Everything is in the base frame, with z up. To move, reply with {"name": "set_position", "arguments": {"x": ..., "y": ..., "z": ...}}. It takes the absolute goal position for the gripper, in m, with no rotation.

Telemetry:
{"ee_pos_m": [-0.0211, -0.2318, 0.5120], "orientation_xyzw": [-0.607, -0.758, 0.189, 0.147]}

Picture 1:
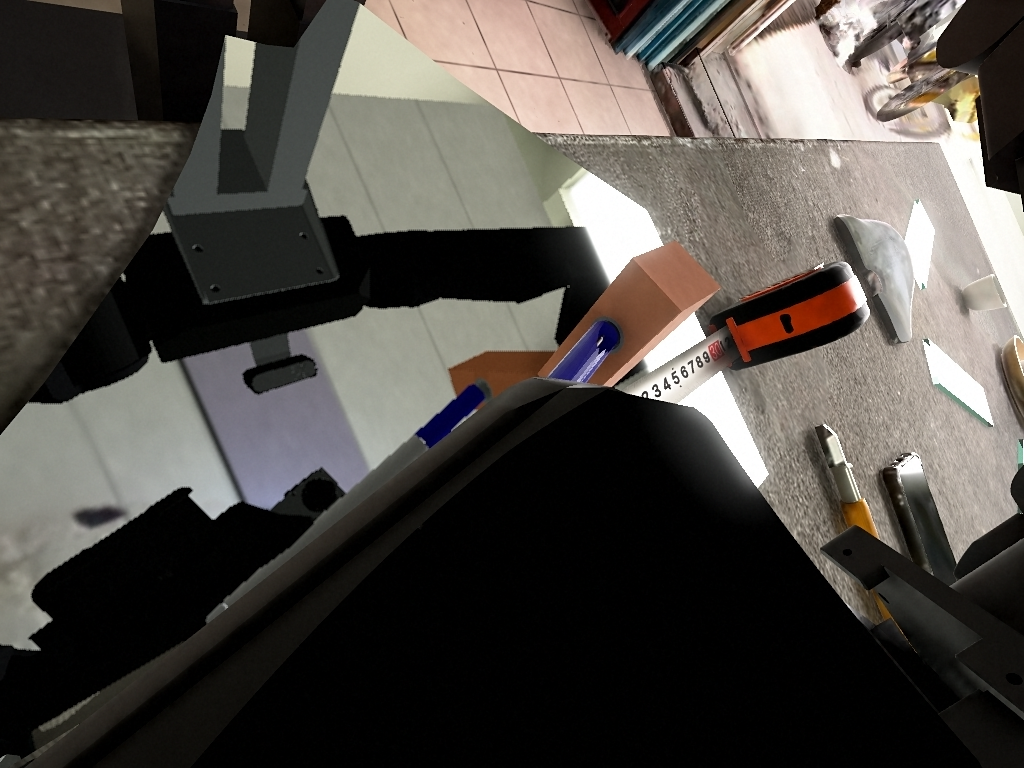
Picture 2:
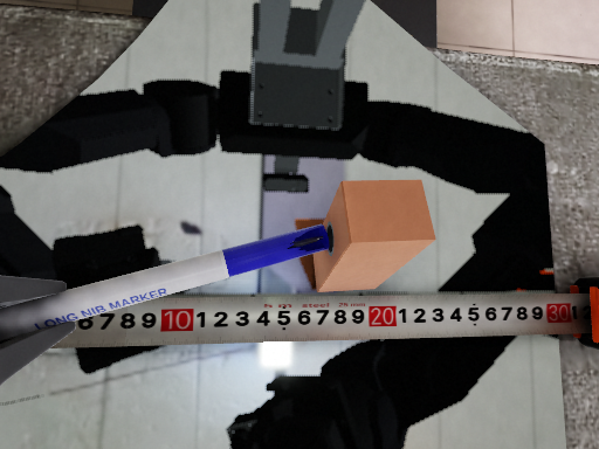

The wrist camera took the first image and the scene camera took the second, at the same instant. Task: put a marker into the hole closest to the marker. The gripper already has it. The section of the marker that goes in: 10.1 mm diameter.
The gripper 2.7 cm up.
{"name": "set_position", "arguments": {"x": -0.0211, "y": -0.2318, "z": 0.5390}}
